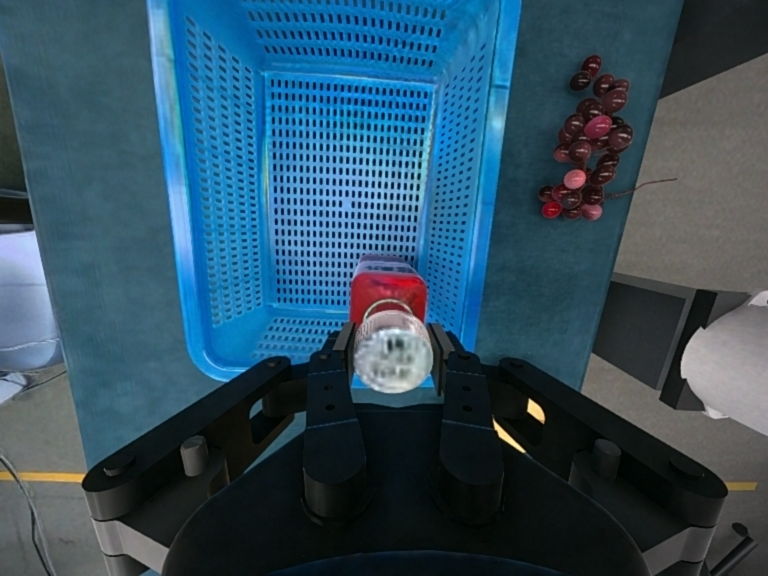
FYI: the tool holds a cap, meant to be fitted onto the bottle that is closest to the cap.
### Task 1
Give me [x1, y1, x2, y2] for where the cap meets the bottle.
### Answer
[340, 280, 490, 430]
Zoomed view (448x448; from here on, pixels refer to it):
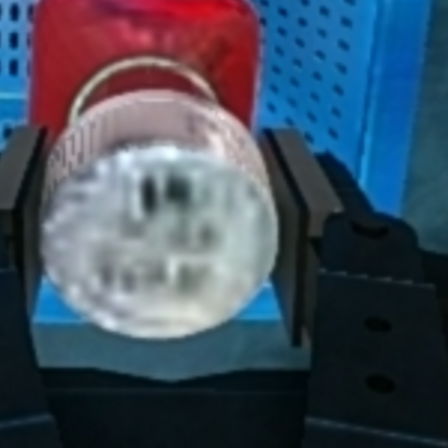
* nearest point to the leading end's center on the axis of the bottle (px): (158, 207)
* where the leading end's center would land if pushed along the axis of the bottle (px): (149, 150)
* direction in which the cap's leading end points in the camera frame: [0.00, -0.38, 0.93]
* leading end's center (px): (155, 189)
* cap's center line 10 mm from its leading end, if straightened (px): (159, 214)
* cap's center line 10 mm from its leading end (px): (156, 223)
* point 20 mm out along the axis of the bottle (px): (158, 211)
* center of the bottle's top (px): (151, 166)
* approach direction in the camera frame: [-0.04, -0.23, 0.97]
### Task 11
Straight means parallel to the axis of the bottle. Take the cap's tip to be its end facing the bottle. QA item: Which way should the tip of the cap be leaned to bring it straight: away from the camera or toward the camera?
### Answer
The tip should be leaned 9° away from the camera.
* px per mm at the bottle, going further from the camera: 4.6
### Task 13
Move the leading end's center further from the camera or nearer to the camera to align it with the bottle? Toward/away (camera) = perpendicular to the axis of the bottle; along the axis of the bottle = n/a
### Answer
further
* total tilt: 9 degrees
